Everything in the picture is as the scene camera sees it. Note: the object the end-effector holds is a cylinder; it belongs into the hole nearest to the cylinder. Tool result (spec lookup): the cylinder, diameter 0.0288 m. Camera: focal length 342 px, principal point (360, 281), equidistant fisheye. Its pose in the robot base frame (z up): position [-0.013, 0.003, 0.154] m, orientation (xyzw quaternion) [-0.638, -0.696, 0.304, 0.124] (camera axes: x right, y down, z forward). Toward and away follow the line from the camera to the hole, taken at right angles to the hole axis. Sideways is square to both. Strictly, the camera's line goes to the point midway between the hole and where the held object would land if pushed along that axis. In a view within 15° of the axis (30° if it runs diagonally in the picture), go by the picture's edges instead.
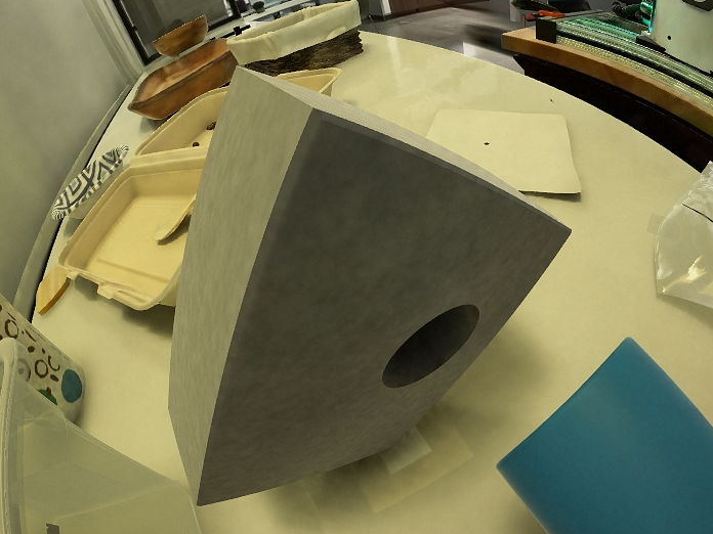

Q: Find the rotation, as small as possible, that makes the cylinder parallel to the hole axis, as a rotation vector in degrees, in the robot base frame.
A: [-1, 1, 0]
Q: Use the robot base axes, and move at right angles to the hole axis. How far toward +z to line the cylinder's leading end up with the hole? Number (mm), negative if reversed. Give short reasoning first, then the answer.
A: Move to the right ≈ -12.2 mm, along [-0.60, 0.73, 0.31]
Move further from the camera ≈ 23.9 mm, along [-0.20, 0.24, -0.95]
z: -12.2 × 0.31 + 23.9 × -0.95 = -26.5 mm
=> -26.5
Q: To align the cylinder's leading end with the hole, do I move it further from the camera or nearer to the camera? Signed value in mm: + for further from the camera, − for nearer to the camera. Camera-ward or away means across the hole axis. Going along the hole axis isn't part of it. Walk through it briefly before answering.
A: Leading end at (564, 404), hole at (433, 349)
Gap along the axis ≈ 31.2 mm
Pushed straight in, it lands at (446, 277)
Its miss has a component of 43.9 px nearer to the camera
Scale that way ≈ 1.84 px/mm
Offset = 43.9 / 1.84 = 23.9 mm
=> 23.9
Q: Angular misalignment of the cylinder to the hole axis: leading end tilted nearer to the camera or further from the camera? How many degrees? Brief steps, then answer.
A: If it were straight, the cylinder would be seen about 91° from end-on
It's seen about 89° from end-on
Its back end leans 91 - 89 = 2° nearer to the camera, so its leading end points further from the camera
=> further, 2°
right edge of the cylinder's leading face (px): (625, 339)
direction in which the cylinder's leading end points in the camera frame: [-0.48, -0.61, 0.63]
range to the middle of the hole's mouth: 8.6 cm
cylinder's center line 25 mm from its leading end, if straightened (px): (654, 513)
